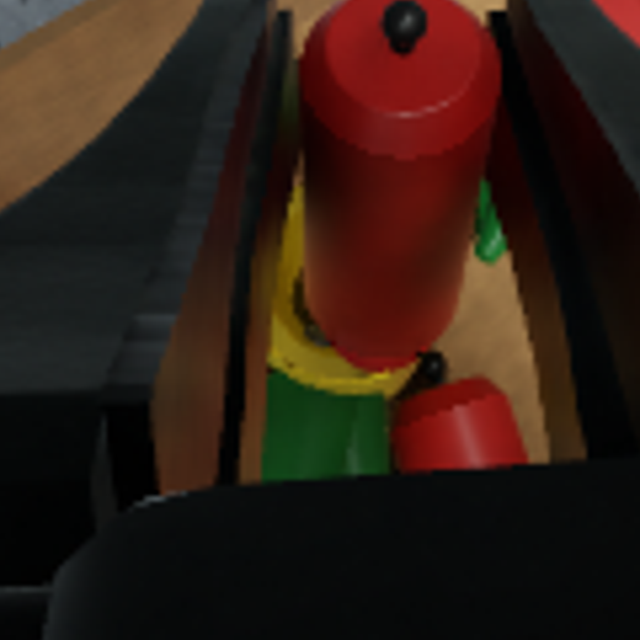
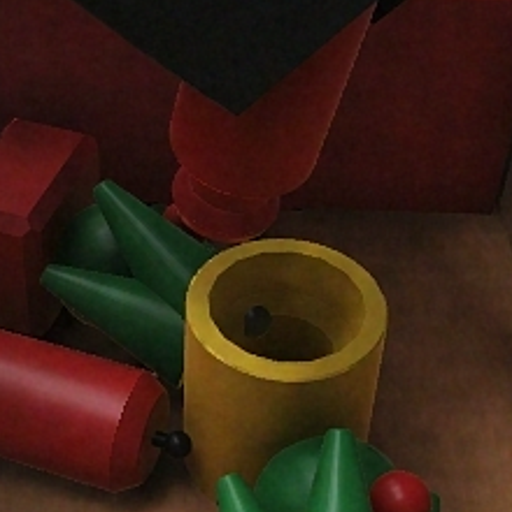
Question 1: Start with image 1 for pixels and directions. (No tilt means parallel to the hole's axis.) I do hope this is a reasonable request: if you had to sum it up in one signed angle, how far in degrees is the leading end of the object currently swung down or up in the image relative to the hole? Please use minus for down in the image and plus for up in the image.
-12.1°
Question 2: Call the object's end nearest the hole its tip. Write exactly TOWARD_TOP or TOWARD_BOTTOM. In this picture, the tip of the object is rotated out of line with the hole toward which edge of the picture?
TOWARD_BOTTOM
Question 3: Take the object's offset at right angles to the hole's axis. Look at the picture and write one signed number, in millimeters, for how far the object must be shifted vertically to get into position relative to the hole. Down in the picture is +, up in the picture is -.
-7.6 mm
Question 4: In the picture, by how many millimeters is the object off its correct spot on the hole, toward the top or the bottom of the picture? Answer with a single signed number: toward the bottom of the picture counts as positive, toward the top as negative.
+7.6 mm
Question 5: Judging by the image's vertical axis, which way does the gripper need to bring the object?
Up
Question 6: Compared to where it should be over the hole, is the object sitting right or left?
right
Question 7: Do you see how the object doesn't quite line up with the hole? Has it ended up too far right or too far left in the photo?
It's ended up too far right.
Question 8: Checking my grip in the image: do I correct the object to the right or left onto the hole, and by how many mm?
Left, 3.4 mm
